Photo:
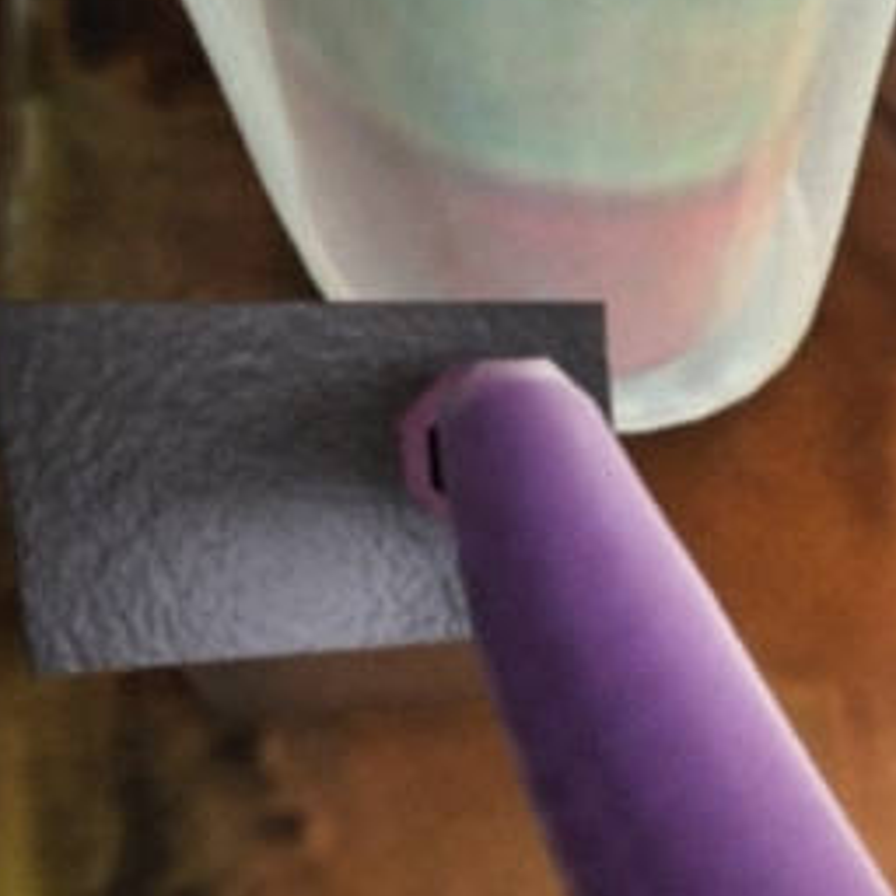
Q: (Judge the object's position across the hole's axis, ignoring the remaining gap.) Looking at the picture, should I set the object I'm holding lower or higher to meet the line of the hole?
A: lower

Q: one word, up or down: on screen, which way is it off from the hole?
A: up

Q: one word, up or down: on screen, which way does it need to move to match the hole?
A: down

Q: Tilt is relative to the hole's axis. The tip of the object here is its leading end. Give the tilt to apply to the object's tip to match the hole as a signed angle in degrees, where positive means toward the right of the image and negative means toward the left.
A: +7.5°

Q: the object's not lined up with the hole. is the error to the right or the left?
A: to the right

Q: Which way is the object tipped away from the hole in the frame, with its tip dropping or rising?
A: rising
